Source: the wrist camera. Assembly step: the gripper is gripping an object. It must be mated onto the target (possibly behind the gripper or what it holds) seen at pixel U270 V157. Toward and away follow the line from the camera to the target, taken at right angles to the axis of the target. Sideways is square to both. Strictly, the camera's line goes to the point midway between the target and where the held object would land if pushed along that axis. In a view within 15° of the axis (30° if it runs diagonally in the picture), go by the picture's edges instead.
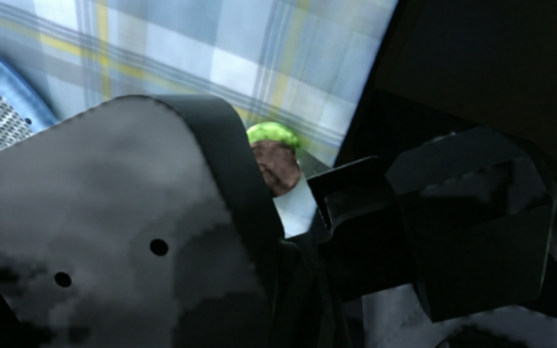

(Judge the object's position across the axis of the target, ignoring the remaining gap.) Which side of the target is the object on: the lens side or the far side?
the far side
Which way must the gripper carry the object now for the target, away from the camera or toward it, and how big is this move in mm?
Toward the camera, 4.0 mm.
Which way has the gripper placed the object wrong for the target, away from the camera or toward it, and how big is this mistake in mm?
Away from the camera, 4.0 mm.
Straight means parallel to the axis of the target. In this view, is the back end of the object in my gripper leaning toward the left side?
No
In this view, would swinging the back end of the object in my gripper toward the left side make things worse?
No
